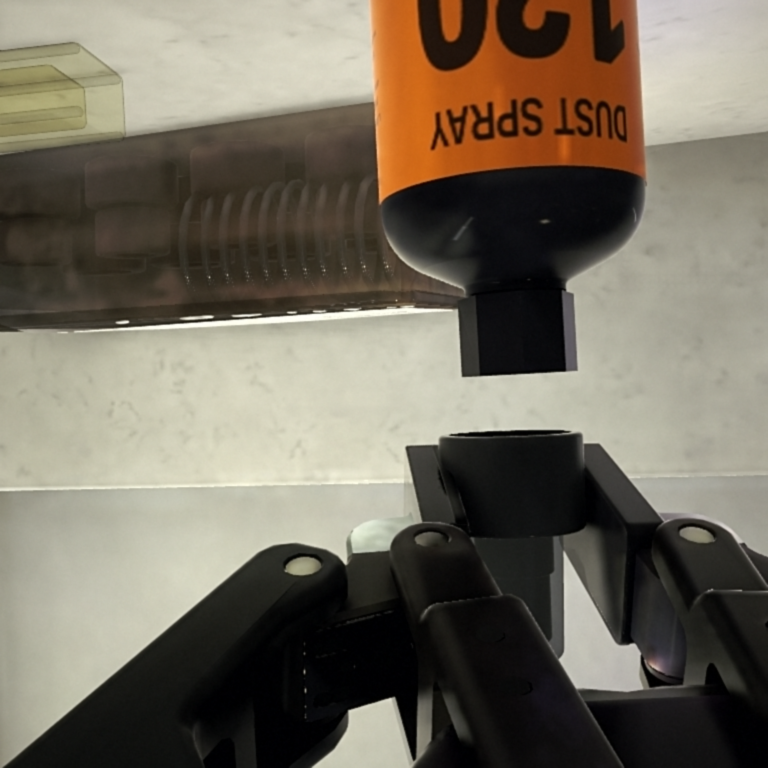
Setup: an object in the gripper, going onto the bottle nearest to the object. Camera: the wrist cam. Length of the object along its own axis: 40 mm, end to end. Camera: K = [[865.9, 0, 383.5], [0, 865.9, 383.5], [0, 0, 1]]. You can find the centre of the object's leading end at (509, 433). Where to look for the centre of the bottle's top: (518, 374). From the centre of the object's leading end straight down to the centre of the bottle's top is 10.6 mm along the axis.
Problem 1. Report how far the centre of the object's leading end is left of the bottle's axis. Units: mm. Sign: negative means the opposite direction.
+2.2
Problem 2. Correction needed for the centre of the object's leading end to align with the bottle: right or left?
Right
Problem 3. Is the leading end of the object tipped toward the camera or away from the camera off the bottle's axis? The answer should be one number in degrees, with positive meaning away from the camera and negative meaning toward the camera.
+1
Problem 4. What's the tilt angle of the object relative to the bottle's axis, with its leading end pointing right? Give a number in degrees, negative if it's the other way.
+1
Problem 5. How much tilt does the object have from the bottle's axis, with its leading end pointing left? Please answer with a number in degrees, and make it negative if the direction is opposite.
-1
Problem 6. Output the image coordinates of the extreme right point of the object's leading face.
(582, 431)
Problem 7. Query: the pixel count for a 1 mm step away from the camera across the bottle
0.0
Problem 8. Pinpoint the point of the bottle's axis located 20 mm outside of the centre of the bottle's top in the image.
(524, 484)
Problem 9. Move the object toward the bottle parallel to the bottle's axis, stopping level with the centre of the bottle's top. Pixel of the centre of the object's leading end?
(506, 374)
